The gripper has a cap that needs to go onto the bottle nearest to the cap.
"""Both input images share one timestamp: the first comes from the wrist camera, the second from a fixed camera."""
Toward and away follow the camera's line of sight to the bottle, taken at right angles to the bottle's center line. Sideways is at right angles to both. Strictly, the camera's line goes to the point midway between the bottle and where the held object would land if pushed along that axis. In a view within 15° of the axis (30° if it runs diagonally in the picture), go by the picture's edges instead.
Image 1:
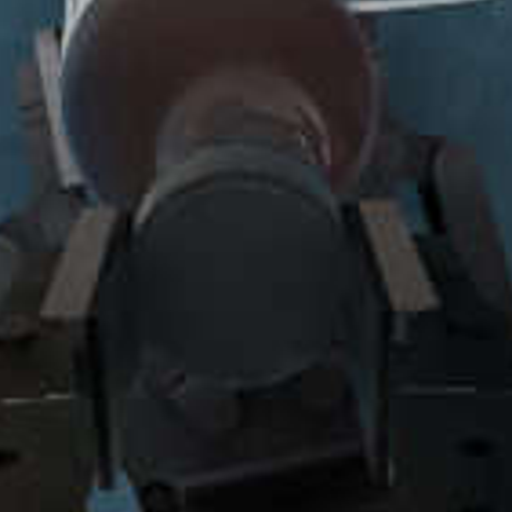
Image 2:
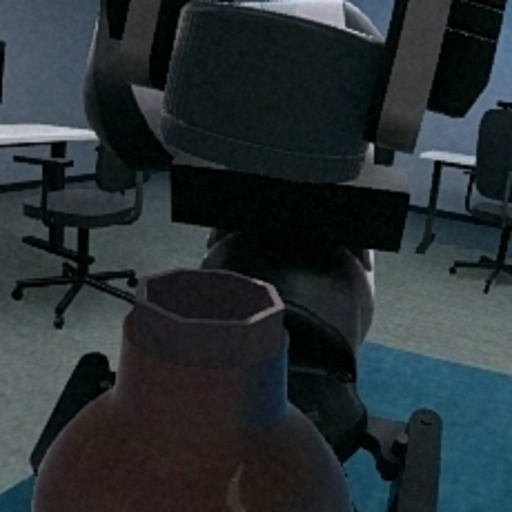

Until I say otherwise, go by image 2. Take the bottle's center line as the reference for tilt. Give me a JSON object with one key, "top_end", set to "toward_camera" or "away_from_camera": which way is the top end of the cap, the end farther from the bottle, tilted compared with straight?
{"top_end": "toward_camera"}

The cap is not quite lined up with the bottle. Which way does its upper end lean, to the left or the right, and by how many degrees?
To the right, 7°

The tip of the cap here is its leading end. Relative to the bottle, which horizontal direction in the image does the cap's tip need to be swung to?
Right

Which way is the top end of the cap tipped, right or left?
It's tipped right.

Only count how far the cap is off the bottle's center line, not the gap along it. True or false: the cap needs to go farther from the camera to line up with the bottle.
True

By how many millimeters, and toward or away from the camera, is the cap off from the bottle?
2.2 mm toward the camera.

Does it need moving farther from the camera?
Yes.

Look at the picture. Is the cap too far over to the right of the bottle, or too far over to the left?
right
